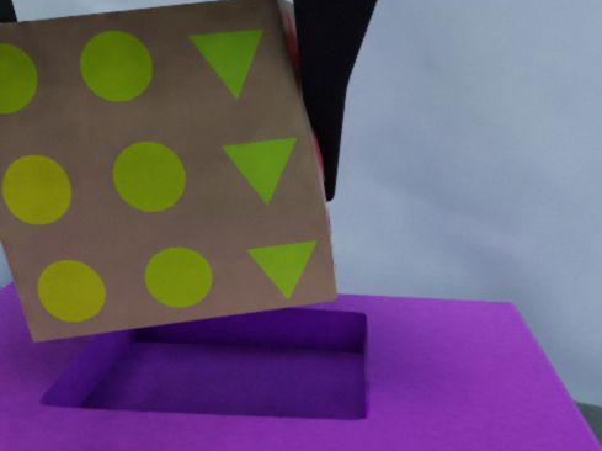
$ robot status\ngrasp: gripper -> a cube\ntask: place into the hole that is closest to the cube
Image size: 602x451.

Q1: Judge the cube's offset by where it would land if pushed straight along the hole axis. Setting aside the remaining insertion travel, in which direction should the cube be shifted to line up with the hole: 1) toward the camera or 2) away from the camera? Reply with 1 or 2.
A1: 1

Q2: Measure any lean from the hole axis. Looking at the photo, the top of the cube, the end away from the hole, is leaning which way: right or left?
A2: left

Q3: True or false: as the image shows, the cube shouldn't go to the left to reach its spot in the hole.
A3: True

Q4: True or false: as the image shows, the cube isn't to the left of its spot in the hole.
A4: False

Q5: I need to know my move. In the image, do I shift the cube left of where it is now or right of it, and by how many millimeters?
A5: Right of it, 5.8 mm
